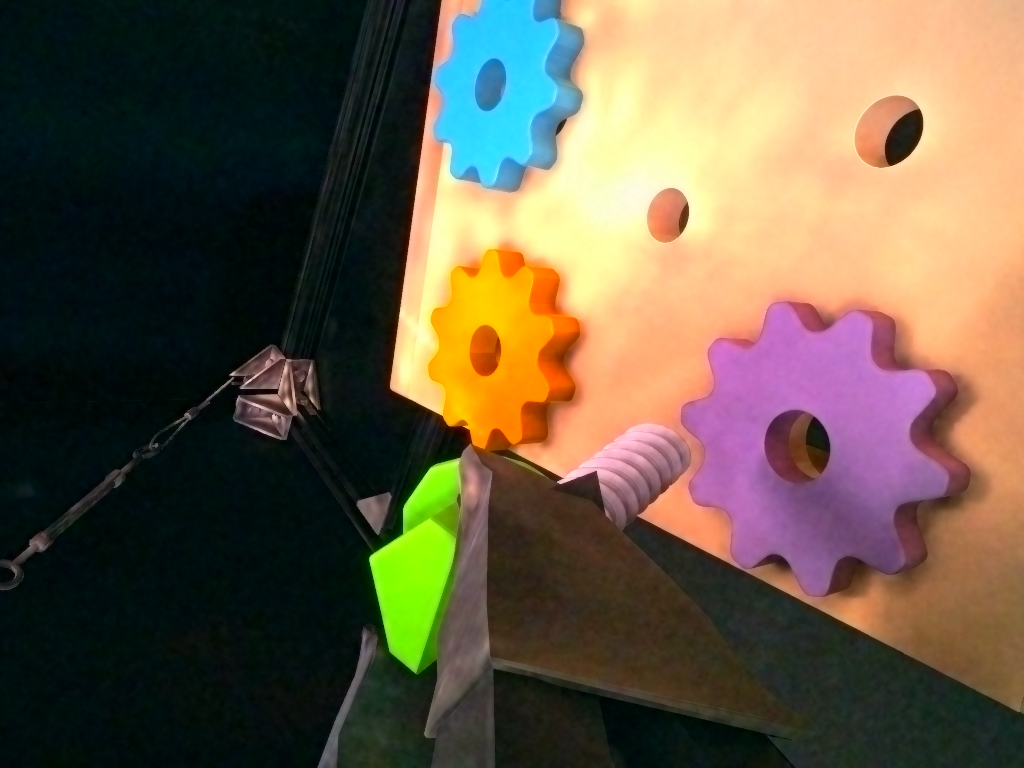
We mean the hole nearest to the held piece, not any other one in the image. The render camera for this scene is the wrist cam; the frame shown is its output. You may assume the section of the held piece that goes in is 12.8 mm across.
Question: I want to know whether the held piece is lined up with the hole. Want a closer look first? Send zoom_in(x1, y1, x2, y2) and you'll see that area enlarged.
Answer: zoom_in(490, 300, 880, 690)
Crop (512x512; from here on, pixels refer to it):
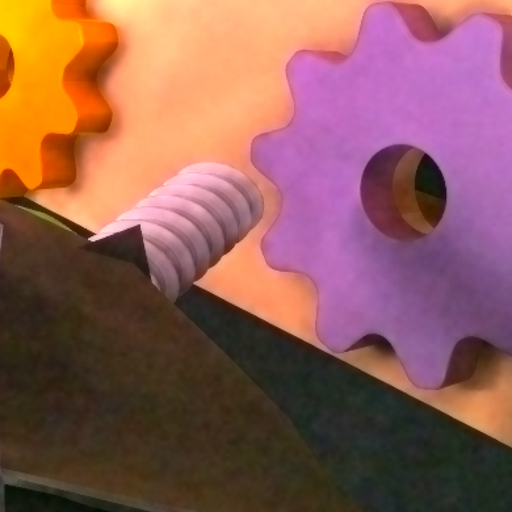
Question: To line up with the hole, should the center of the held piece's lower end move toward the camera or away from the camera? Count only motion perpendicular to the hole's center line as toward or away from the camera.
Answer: Toward
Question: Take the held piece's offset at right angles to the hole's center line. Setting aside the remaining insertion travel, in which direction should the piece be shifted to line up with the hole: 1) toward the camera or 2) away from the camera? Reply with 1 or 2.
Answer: 1
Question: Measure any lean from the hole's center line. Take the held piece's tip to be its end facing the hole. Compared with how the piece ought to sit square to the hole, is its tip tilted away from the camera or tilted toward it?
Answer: Away from the camera
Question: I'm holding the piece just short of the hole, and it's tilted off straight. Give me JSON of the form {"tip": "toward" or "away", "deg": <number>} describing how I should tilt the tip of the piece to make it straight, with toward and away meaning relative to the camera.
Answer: {"tip": "toward", "deg": 11}
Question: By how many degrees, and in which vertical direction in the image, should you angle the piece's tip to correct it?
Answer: 18° down
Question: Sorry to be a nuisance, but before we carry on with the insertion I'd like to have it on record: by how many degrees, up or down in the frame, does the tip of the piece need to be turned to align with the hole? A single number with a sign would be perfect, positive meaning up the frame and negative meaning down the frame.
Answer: -18°
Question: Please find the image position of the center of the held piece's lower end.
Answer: (226, 195)
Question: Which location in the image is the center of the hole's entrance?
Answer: (401, 192)
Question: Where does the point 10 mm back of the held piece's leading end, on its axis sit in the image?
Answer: (192, 223)
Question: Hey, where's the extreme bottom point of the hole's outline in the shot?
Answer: (407, 240)
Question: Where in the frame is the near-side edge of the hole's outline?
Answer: (445, 188)
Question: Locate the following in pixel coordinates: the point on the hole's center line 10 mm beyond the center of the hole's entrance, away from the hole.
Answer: (360, 196)
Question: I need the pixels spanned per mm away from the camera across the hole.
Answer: 6.4
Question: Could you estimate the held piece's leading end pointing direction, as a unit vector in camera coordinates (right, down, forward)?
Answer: [0.56, -0.30, 0.77]
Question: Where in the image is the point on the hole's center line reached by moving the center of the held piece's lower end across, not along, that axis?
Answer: (295, 203)
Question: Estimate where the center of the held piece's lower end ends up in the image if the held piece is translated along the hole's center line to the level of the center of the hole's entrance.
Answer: (333, 185)
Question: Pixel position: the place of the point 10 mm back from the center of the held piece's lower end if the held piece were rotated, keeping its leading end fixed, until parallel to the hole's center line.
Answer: (175, 200)
